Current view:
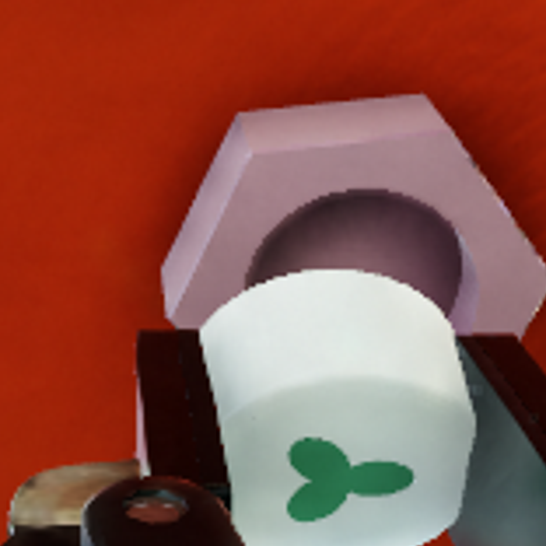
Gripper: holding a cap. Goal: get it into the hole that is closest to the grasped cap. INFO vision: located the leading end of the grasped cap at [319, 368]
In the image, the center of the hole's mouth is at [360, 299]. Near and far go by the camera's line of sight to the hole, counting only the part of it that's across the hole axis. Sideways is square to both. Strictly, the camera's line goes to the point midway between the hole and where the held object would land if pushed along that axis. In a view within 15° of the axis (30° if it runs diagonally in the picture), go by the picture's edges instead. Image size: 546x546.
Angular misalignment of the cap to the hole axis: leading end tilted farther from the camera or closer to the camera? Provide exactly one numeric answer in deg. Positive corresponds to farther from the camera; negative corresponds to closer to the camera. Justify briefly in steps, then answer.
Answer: Leading end at [319, 368]
10 mm back along its center line: [331, 434]
If it were straight, that would be at [332, 409]
The difference has a component of 26.2 px farther from the camera
At about 8.49 px/mm, that's 26.2 / 8.49 = 3.1 mm
Its tail end leans asin(3.1 / 10) = 18° that way, so its leading end points closer to the camera
So: -18
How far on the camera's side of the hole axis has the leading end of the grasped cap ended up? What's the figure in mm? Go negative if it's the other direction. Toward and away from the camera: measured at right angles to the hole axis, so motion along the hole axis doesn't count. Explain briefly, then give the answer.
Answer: Leading end at [319, 368], hole at [360, 299]
Gap along the axis ≈ 39.5 mm
Pushed straight in, it lands at [278, 242]
Its miss has a component of 81.2 px closer to the camera
Scale that way ≈ 6.78 px/mm
Offset = 81.2 / 6.78 = 12.0 mm
So: 12.0
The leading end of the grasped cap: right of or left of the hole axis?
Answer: left
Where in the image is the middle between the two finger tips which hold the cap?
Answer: [324, 418]
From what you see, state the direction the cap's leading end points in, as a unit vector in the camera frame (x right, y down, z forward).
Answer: [0.01, -0.60, 0.80]
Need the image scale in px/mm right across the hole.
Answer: 7.4
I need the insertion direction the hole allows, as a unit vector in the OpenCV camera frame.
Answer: [0.03, -0.31, 0.95]
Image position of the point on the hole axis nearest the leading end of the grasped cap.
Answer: [418, 436]
